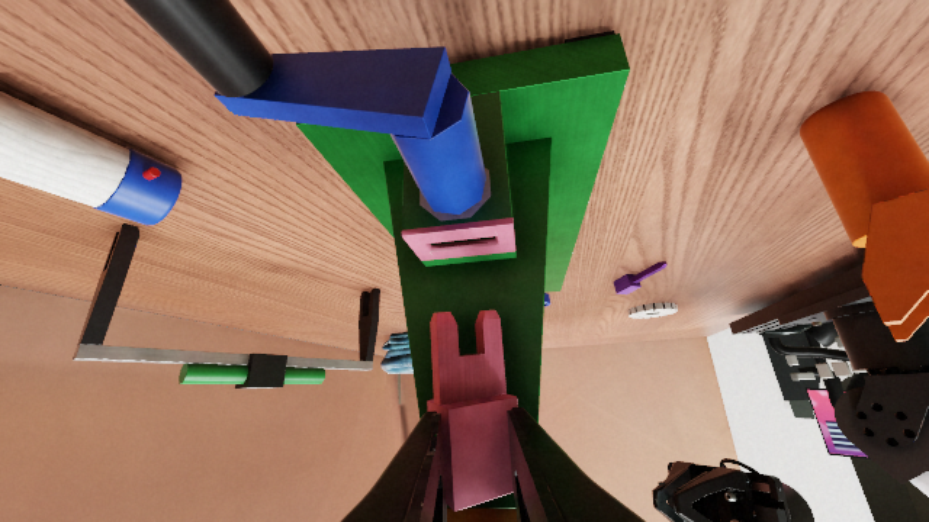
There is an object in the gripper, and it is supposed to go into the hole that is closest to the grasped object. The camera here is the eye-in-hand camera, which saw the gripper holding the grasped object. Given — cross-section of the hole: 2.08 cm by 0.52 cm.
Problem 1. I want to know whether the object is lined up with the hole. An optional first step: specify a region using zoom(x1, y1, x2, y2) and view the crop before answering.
zoom(180, 62, 640, 522)
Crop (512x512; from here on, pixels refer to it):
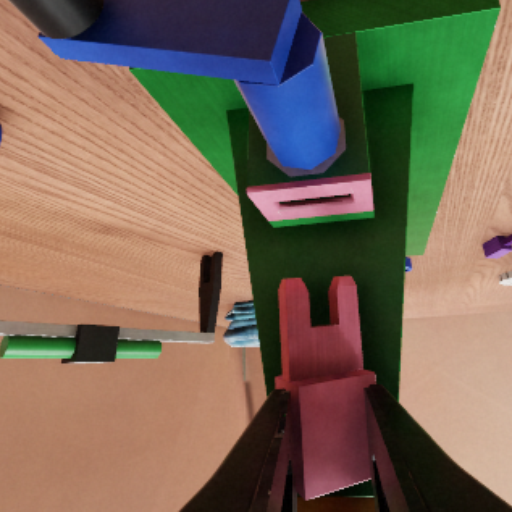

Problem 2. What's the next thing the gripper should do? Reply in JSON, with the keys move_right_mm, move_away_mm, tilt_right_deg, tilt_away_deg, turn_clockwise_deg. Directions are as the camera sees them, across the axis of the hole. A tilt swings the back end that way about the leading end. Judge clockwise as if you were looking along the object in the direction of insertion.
{"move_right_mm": -0.2, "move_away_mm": 1.7, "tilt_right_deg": -1, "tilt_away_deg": -10, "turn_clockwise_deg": -36}

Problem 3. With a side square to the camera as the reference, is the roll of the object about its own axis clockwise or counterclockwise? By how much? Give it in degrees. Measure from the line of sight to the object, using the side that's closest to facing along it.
28° clockwise

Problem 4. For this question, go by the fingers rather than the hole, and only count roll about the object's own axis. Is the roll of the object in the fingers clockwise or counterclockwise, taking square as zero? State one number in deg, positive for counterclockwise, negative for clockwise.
-28

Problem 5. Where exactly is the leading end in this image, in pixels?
(317, 277)

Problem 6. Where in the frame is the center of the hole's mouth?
(314, 202)

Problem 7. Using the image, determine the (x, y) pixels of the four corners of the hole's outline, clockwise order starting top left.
(274, 202), (351, 194), (352, 202), (279, 210)

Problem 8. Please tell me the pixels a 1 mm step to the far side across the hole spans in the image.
1.5

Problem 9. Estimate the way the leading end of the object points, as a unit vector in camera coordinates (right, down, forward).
[-0.07, -0.98, 0.19]

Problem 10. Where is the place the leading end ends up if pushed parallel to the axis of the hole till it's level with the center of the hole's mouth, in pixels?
(314, 200)
